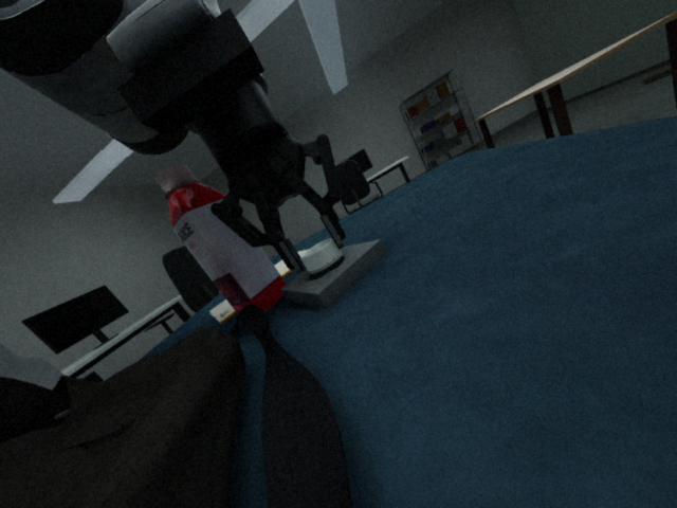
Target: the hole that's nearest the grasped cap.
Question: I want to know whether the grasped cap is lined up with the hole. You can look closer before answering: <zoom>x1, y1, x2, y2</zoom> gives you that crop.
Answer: <zoom>280, 210, 390, 320</zoom>
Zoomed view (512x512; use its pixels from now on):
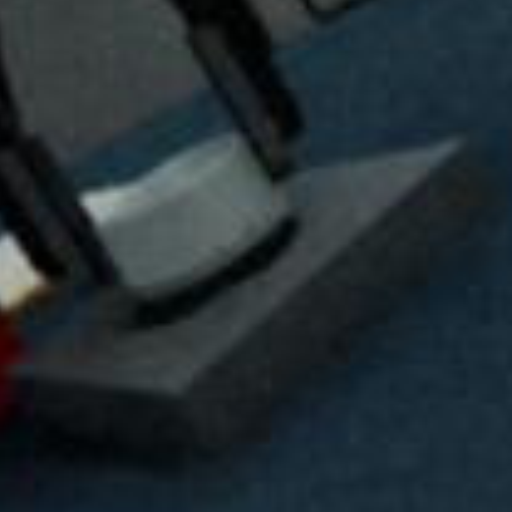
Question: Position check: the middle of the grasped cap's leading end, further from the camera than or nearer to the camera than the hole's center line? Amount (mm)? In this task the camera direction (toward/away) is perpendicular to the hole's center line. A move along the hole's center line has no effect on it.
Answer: Hard to tell from this view: somewhere between 5 mm nearer and 13 mm further. A closer look or another angle would help.
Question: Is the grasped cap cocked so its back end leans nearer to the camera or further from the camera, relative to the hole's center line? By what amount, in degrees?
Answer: further, 1°
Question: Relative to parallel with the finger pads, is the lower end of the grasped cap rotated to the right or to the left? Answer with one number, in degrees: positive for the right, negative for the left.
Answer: 0
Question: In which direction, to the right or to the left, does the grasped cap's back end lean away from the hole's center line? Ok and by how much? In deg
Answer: left, 1°
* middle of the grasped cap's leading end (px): (211, 248)
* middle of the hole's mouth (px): (215, 270)
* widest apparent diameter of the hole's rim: 198 px
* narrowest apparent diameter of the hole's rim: 52 px
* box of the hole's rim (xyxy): [130, 216, 300, 329]
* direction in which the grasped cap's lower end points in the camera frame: [0.51, 0.83, 0.23]
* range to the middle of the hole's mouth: 24.0 cm
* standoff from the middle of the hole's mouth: 3 mm
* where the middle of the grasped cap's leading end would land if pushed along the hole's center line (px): (218, 259)
